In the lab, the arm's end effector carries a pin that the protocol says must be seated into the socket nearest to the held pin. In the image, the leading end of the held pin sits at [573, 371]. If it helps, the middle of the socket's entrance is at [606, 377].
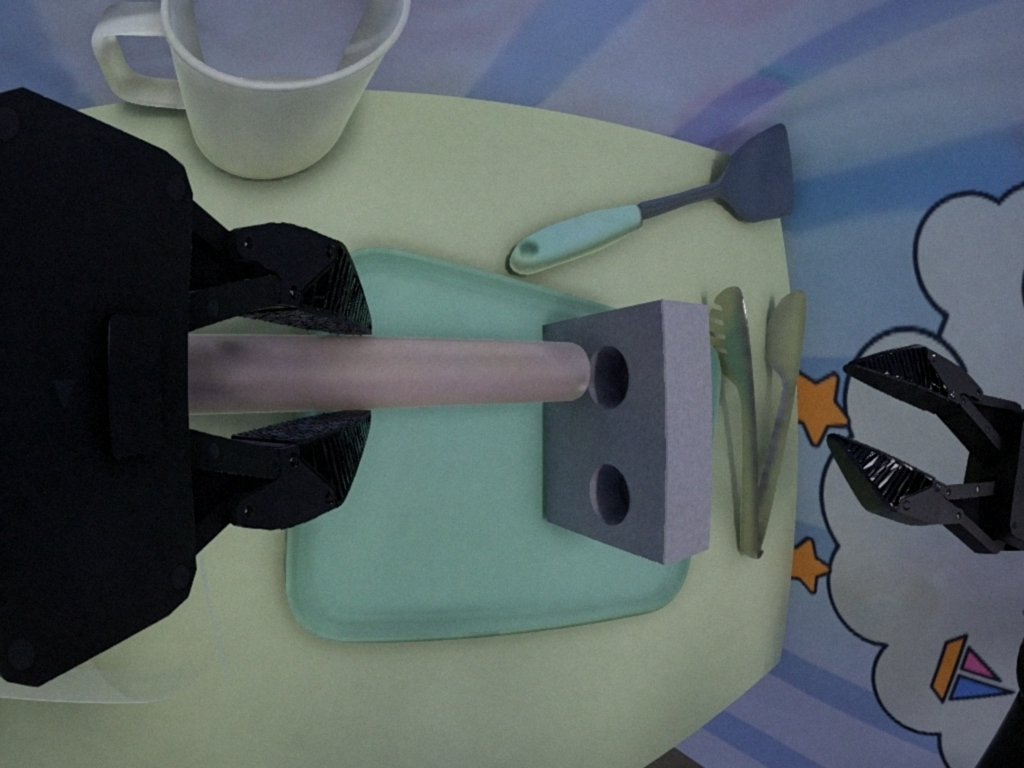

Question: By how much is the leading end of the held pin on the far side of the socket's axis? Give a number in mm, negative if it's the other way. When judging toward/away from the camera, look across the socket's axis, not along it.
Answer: 11.0
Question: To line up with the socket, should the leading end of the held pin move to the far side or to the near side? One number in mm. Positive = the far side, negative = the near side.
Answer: -11.0
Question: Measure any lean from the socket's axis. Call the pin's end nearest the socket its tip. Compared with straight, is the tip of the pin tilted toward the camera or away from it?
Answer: The tip is tilted 4° away from the camera.
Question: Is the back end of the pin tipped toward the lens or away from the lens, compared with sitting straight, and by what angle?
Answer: Toward the lens, 4°
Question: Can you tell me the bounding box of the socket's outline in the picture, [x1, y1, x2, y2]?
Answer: [587, 345, 628, 409]
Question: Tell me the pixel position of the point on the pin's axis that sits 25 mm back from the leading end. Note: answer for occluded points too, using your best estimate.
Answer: [533, 371]
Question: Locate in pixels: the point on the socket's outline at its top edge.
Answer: [606, 344]
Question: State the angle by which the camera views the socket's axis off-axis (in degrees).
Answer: 50
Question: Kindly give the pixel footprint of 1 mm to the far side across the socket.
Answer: 1.2
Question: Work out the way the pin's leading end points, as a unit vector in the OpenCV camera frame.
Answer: [0.84, -0.02, 0.54]
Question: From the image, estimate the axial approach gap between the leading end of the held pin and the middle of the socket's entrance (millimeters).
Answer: 13.7
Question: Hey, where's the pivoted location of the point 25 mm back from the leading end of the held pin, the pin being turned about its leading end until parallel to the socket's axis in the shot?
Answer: [531, 372]
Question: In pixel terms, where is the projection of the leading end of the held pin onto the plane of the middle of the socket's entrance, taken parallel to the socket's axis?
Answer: [593, 371]
